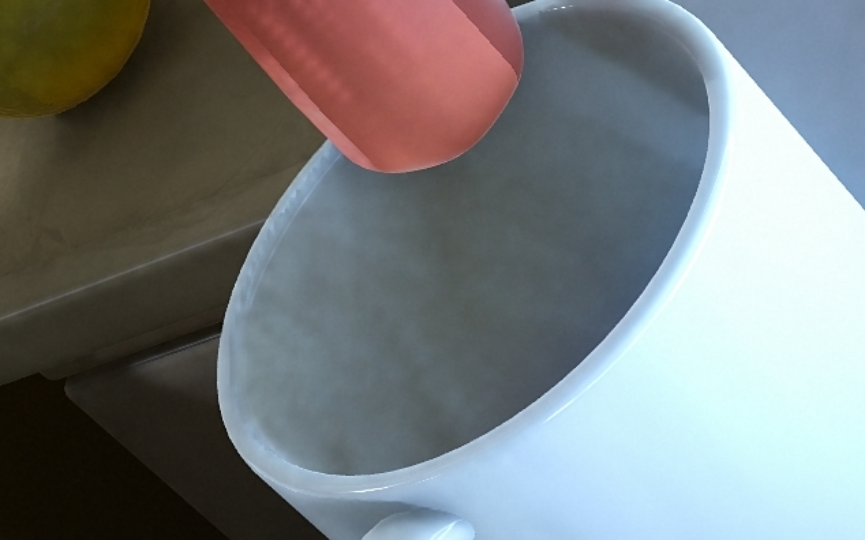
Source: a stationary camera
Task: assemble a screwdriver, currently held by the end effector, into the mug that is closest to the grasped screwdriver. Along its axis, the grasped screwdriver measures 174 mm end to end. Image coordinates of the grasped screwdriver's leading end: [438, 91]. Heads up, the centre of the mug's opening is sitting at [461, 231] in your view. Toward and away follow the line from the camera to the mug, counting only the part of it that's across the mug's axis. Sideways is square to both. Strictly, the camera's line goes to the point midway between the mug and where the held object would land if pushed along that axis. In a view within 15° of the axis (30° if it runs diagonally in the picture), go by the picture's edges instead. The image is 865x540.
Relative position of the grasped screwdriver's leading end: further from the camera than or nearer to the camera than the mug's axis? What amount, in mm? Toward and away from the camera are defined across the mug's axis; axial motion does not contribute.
19.4 mm further
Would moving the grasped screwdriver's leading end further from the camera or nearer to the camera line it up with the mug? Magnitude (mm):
19.4 mm nearer
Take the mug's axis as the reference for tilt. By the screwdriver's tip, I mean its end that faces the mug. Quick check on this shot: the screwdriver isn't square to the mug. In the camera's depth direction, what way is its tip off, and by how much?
Away from the camera, 9°
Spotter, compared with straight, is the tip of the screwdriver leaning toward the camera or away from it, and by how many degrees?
Away from the camera, 9°
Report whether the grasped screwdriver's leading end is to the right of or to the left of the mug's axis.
Right
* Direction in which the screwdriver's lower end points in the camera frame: [0.53, 0.50, 0.69]
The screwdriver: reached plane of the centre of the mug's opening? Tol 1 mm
No
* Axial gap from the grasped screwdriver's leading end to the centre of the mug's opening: 7.8 mm
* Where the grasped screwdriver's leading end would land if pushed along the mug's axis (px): [468, 123]
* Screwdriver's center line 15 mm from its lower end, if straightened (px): [377, 27]
